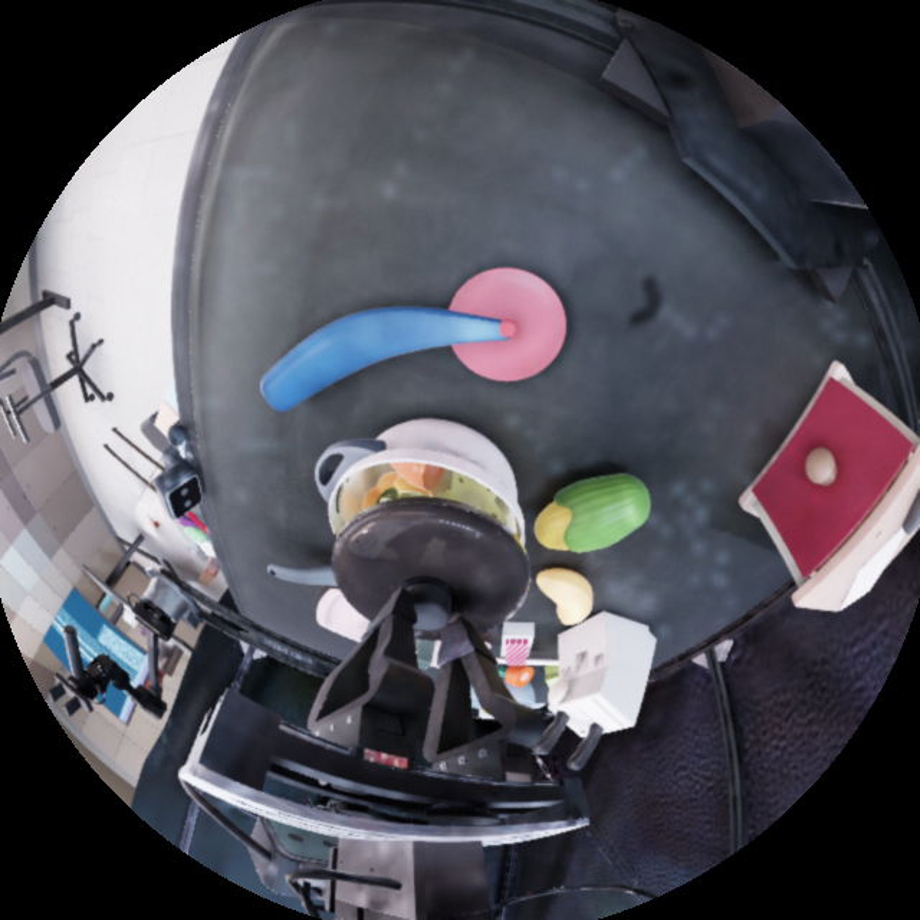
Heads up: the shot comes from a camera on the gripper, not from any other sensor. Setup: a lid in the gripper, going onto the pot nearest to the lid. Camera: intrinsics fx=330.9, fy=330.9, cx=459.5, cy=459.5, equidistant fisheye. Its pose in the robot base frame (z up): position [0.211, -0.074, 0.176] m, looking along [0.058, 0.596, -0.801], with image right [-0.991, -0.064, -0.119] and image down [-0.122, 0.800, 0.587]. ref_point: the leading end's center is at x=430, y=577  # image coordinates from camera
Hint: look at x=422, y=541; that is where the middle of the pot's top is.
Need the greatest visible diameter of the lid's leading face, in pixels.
196

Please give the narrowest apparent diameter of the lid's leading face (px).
135

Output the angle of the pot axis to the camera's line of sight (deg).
52

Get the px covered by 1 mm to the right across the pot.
1.7

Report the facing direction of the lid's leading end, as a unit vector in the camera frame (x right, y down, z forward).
[0.03, -0.45, 0.89]

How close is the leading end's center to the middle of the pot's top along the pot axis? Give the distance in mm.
14.7 mm

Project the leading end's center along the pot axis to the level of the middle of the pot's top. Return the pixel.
x=434, y=557

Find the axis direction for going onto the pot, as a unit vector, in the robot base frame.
[0.00, 0.00, -1.00]

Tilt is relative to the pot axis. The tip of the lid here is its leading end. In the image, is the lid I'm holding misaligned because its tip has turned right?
No

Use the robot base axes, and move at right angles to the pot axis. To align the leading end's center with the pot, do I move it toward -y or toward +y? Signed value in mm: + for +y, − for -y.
-14.2

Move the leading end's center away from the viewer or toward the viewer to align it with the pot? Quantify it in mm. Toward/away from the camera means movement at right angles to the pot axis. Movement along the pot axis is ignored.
13.1 mm toward

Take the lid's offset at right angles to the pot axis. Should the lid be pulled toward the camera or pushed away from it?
pulled

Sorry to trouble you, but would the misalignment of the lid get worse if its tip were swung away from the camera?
Yes

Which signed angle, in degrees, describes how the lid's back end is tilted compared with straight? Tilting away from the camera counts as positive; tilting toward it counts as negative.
-10°

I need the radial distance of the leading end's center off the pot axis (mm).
15.9
